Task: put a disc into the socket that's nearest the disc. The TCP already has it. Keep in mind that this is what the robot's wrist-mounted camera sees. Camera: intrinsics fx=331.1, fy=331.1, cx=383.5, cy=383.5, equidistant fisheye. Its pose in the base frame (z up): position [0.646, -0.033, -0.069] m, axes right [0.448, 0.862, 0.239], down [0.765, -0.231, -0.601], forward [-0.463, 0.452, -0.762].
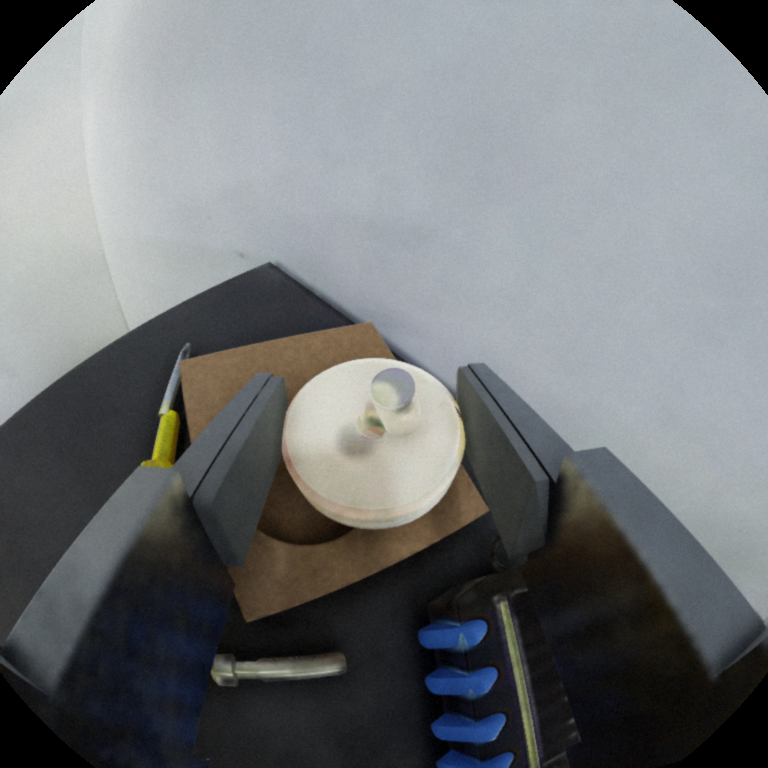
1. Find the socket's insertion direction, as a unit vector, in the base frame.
[0.00, 0.00, -1.00]

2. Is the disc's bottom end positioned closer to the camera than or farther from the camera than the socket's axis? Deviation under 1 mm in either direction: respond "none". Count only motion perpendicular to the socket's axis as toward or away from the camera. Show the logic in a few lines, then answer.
Bottom at (374, 449), socket at (303, 470)
Gap along the axis ≈ 16.4 mm
Pushed straight in, it lands at (361, 474)
Its miss has a component of 13.1 px farther from the camera
Scale that way ≈ 3.2 px/mm
Offset = 13.1 / 3.2 = 4.1 mm
=> farther

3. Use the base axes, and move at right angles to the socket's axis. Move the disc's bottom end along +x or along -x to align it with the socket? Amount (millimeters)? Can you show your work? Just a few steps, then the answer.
Move right ≈ -16.2 mm, along [0.62, 0.79, 0.00]
Move farther from the camera ≈ -4.1 mm, along [-0.79, 0.62, 0.00]
x: -16.2 × 0.62 + -4.1 × -0.79 = -6.8 mm
=> 6.8 mm -x

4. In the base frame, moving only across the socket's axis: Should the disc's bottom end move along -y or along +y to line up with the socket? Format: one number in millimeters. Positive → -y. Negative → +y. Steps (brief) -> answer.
Move right ≈ -16.2 mm, along [0.62, 0.79, 0.00]
Move farther from the camera ≈ -4.1 mm, along [-0.79, 0.62, 0.00]
y: -16.2 × 0.79 + -4.1 × 0.62 = -15.3 mm
=> +15.3

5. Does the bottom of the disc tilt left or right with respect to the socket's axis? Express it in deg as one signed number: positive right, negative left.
+14

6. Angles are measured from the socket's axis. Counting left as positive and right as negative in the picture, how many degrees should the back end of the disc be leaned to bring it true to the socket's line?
-14°

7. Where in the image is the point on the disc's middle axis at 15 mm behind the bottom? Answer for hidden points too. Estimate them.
(371, 416)

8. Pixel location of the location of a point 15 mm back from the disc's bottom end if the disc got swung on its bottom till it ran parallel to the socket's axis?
(389, 418)
